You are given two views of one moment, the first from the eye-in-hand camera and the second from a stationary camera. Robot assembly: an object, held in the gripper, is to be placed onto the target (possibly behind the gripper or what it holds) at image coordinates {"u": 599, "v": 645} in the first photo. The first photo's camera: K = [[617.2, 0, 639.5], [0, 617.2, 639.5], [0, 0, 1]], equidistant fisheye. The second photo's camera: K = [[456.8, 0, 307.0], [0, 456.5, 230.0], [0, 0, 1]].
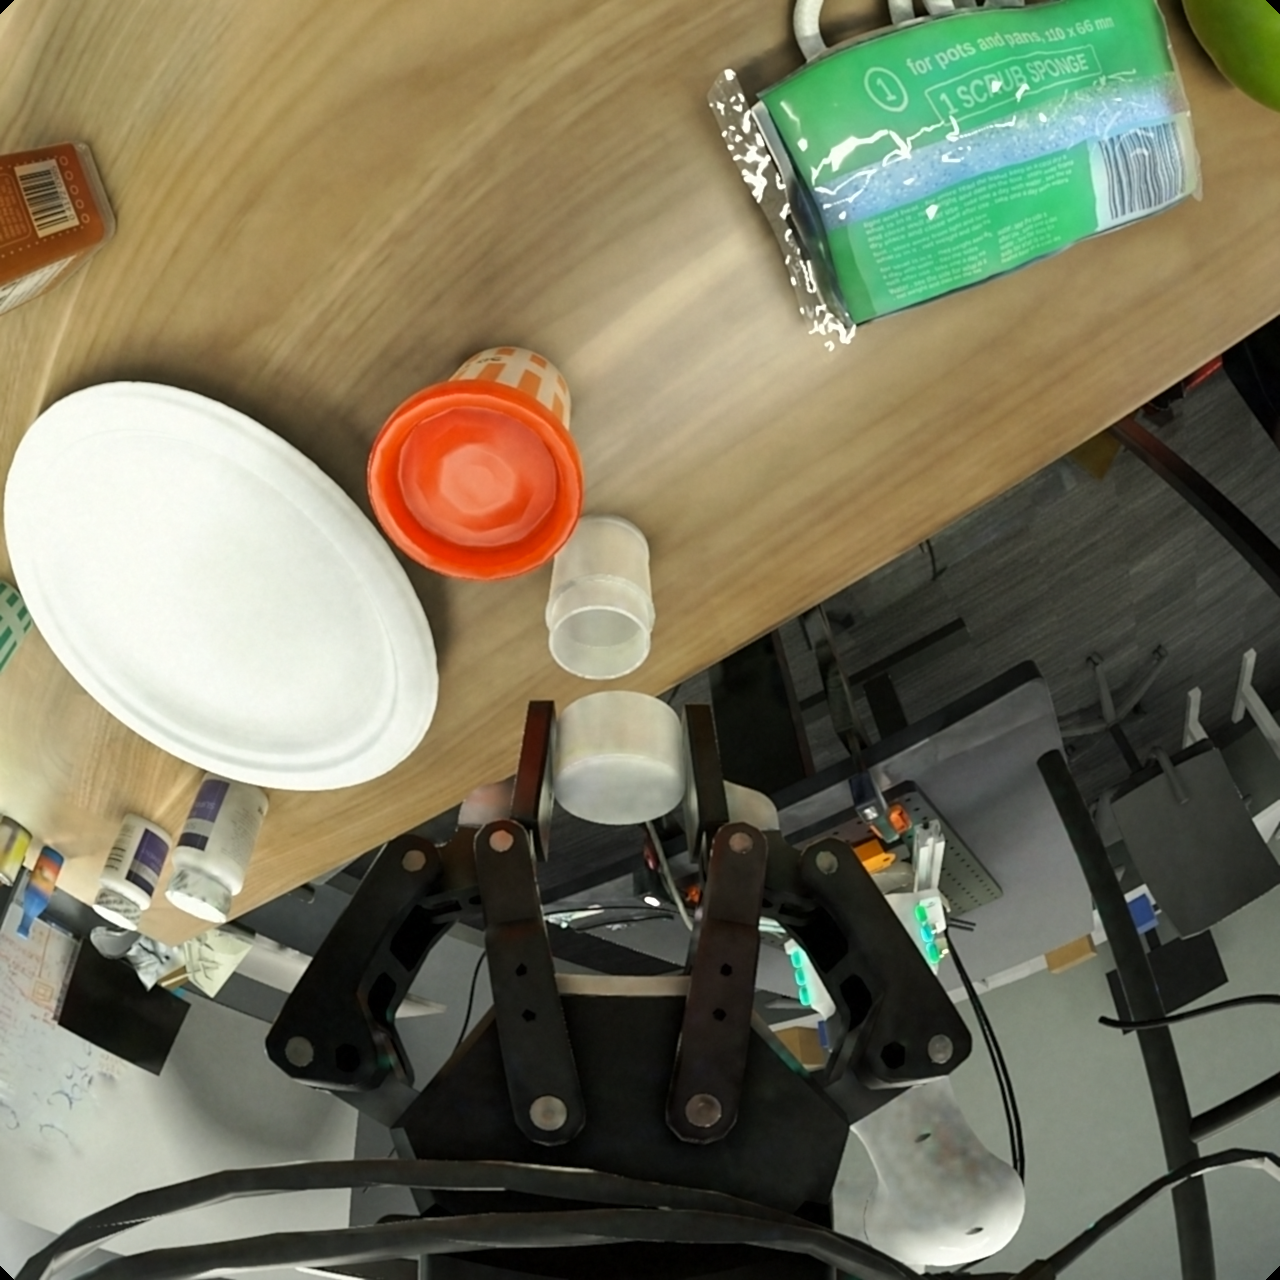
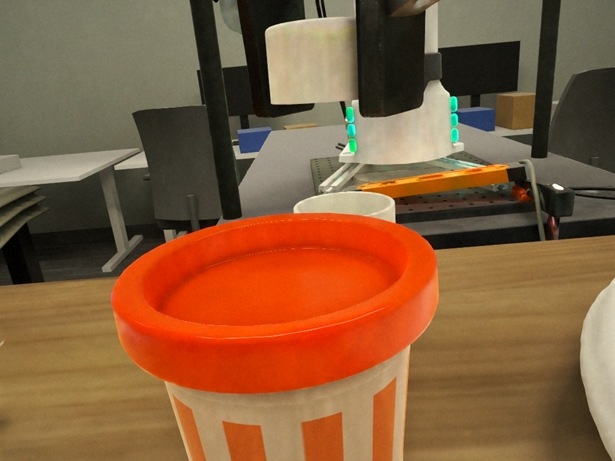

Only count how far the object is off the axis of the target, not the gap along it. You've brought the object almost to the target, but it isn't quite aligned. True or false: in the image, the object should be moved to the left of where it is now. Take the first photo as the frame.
True
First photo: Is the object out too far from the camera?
Yes
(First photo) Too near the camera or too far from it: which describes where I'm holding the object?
Too far from it.
